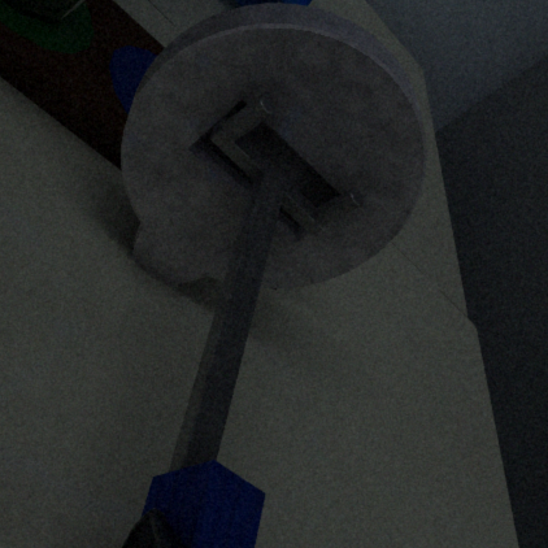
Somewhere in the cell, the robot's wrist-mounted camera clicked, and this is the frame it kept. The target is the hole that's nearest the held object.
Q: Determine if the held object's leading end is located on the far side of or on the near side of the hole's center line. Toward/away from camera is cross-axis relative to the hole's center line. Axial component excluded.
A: near side

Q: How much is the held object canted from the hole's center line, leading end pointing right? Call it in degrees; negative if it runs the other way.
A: 9

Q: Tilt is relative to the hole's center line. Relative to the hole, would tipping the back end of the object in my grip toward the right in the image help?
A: Yes

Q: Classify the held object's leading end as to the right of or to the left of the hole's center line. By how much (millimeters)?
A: right, 5.9 mm

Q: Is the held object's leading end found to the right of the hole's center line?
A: yes

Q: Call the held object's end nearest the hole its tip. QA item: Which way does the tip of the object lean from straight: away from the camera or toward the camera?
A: The tip leans 7° toward the camera.

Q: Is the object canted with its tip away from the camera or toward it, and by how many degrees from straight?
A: Tip toward the camera, 7°
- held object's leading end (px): (290, 161)
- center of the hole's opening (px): (270, 177)
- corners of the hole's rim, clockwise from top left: (187, 148), (241, 99), (350, 204), (295, 243)
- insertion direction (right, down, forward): [0.08, -0.73, 0.68]
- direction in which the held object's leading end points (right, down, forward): [0.22, -0.80, 0.56]
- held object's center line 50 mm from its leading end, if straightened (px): (288, 271)
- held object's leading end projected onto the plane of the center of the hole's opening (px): (290, 151)
